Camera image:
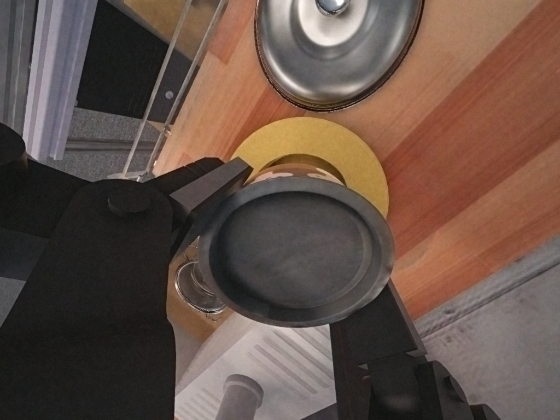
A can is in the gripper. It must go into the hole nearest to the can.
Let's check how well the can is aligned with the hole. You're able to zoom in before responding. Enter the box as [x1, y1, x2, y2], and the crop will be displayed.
[190, 120, 440, 370]
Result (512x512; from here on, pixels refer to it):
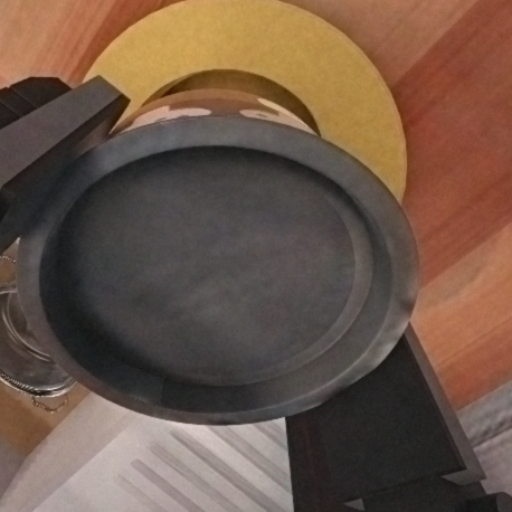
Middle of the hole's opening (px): [219, 181]
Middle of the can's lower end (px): [209, 214]
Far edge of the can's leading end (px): [171, 302]
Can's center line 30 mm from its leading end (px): [211, 305]
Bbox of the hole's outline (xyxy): [118, 69, 333, 277]
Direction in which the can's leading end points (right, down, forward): [0.05, -0.45, 0.89]
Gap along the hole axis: 25 mm
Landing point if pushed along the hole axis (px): [221, 184]

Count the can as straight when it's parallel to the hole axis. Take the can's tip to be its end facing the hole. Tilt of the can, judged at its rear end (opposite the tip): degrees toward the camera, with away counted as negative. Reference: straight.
-6°

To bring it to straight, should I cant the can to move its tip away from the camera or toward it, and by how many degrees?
Tip away from the camera, 6°

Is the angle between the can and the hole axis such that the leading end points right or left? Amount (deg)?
Left, 12°

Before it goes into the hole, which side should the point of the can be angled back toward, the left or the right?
It should be angled back toward the right.

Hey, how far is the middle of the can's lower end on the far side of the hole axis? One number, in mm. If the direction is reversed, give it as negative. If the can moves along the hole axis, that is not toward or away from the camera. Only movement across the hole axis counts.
1

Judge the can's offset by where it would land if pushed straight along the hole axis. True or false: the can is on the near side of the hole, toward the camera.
False
